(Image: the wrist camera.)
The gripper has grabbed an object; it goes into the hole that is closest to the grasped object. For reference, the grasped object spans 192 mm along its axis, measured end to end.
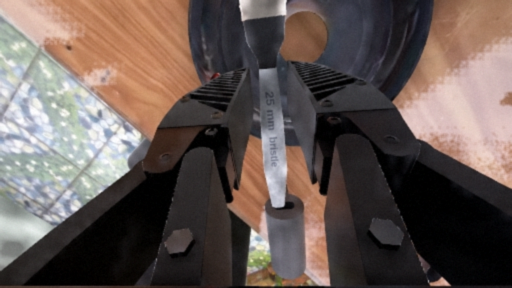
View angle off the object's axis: 48°
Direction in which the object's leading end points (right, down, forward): [0.11, 0.90, 0.43]

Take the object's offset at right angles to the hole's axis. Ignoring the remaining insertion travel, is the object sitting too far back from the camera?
No.

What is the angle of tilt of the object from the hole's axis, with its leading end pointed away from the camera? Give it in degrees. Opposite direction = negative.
2

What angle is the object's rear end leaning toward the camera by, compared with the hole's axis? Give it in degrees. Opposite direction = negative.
2
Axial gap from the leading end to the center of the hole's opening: 7 mm
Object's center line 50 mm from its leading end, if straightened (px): (272, 141)

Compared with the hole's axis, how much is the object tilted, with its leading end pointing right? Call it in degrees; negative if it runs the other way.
-1
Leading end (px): (278, 204)
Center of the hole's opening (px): (284, 205)
